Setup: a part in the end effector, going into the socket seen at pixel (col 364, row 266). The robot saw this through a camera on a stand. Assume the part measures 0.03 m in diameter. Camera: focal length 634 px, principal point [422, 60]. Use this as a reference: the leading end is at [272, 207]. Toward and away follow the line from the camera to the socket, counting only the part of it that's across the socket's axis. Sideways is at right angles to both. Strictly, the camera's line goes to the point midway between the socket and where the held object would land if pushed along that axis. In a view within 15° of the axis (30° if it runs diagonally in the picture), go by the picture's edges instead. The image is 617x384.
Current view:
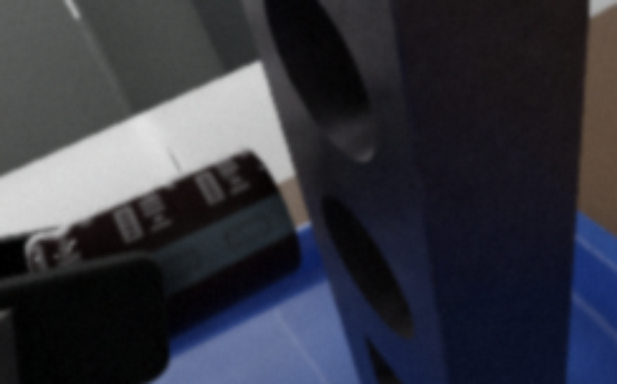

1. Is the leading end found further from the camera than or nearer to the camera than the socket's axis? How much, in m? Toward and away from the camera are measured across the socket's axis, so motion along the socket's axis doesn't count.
Hard to tell from this view: probably between 0.0000 m and 0.0100 m further. I'd look again from closer, or from another side.

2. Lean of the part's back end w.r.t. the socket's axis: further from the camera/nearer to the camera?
Nearer

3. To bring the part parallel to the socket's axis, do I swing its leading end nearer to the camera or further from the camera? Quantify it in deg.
Nearer, 3 degrees

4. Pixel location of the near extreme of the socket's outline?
[386, 260]

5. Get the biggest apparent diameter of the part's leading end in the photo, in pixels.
136 px

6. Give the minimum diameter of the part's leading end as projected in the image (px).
29 px

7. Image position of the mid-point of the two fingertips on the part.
[151, 281]

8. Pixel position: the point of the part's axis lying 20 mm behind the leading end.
[182, 251]

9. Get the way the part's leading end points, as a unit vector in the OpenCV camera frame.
[0.81, -0.34, 0.48]

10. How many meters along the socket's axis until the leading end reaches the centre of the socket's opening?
0.0097 m

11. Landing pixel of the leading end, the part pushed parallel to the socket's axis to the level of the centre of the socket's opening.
[310, 185]

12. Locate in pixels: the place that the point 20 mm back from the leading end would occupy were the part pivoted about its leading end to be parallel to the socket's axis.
[185, 258]
